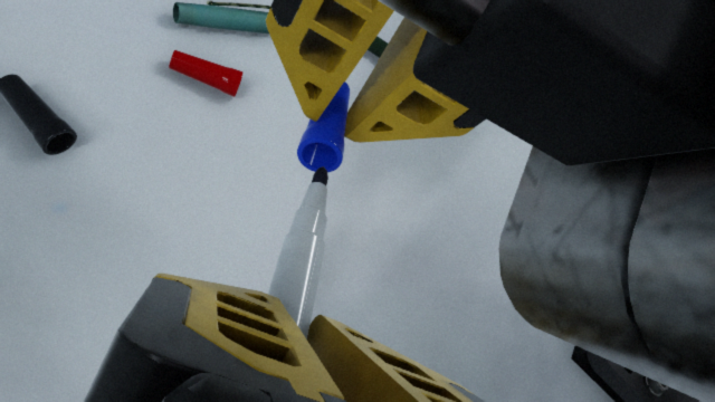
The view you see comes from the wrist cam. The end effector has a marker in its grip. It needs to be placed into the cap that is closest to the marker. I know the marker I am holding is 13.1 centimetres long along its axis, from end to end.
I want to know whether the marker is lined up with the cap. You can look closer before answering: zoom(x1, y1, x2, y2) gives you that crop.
zoom(260, 110, 390, 240)
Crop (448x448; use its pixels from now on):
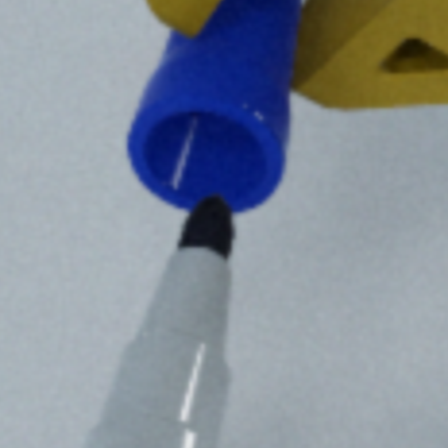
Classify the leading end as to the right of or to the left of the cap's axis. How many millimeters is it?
right, 2 mm
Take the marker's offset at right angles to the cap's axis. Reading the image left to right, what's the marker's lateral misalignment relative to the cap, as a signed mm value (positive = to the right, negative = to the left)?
+2 mm
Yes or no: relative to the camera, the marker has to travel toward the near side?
Yes
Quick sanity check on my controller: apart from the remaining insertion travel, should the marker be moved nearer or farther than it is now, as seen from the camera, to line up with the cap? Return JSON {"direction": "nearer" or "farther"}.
{"direction": "nearer"}
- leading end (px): [216, 198]
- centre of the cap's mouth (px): [204, 159]
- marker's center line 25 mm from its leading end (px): [163, 418]
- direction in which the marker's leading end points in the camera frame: [0.12, -0.74, 0.66]
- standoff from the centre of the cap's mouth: 0 mm
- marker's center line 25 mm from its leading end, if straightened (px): [165, 415]
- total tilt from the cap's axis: 1 deg
